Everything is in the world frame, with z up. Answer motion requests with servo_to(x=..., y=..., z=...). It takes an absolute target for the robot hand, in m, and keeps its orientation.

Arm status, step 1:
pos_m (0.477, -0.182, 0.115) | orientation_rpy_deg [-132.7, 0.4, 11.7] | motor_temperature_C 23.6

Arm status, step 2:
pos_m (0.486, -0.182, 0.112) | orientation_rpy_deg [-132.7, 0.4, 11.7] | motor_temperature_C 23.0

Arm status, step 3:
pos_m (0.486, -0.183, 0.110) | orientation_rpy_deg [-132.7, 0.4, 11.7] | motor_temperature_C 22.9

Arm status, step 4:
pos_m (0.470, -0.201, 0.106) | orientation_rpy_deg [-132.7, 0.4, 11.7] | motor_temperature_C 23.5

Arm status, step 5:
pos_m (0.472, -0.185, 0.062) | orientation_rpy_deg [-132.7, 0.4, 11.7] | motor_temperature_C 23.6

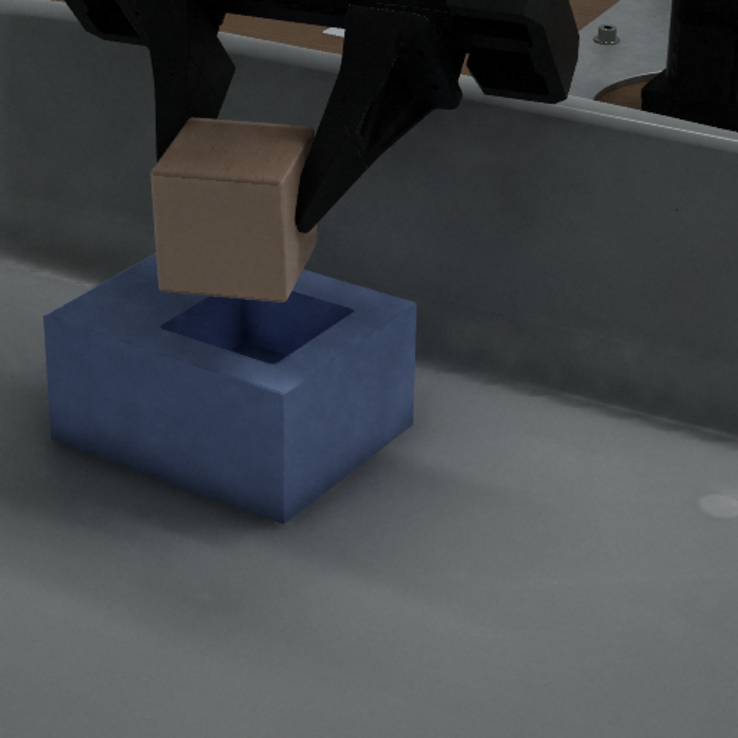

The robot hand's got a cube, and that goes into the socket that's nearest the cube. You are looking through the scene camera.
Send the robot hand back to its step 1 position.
servo_to(x=0.477, y=-0.182, z=0.115)

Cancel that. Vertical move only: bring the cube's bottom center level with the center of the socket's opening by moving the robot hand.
servo_to(x=0.472, y=-0.185, z=0.036)
